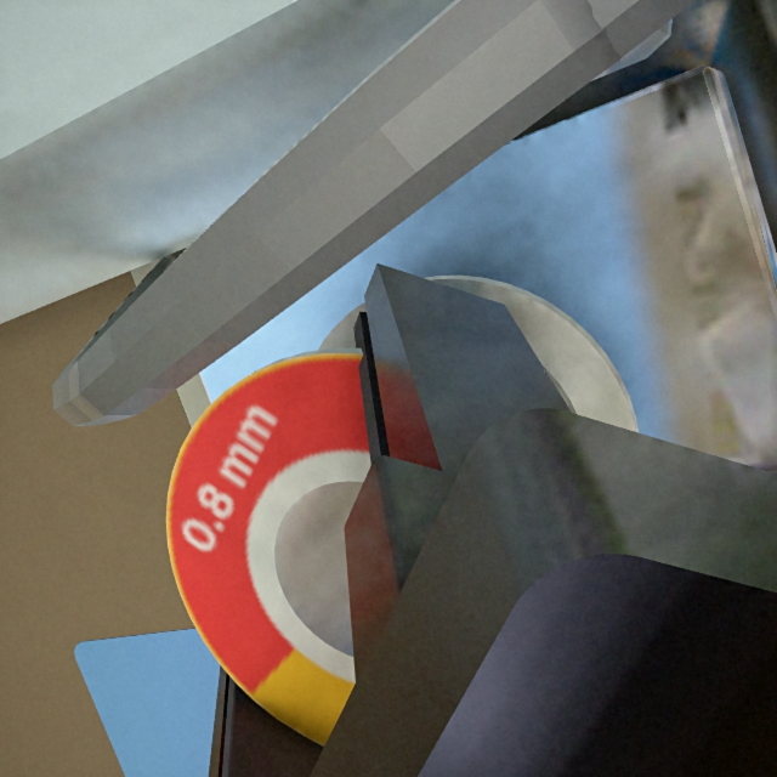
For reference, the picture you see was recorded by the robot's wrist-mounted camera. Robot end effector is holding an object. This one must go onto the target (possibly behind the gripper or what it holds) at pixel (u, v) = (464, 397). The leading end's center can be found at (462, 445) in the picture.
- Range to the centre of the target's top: 15.9 cm
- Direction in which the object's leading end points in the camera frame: [0.34, -0.31, 0.89]
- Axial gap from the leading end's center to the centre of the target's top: 0.0246 m

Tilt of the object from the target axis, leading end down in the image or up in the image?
Up

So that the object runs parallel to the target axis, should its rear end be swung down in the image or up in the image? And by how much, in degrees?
Up, 2.3°
